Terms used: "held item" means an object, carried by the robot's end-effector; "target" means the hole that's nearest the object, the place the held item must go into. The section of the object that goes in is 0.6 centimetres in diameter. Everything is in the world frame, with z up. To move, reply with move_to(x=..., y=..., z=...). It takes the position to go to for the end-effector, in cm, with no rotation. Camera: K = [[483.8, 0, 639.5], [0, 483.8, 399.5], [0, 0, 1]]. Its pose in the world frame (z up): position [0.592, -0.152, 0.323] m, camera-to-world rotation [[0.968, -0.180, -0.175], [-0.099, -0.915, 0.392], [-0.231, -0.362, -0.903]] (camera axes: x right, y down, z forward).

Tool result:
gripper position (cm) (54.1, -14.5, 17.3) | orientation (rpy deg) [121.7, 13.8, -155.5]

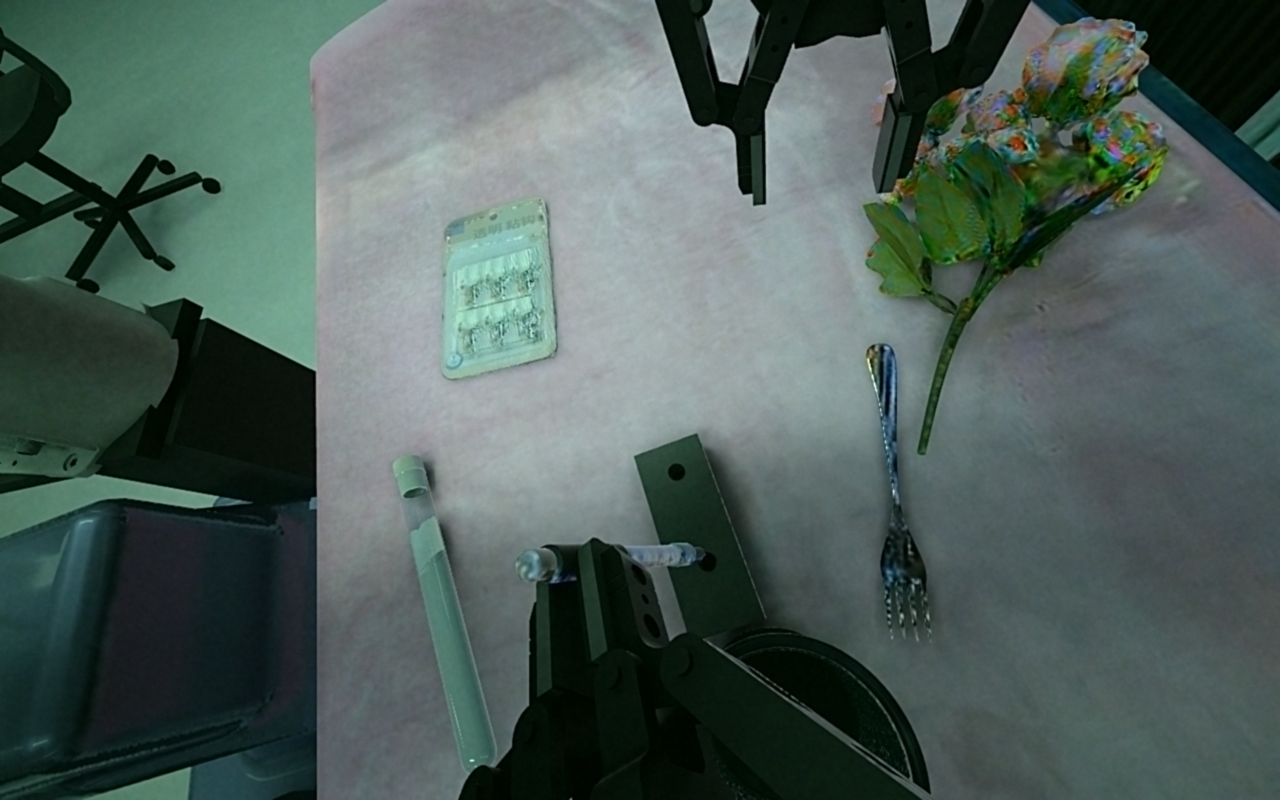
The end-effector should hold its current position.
move_to(x=54.1, y=-14.5, z=17.3)
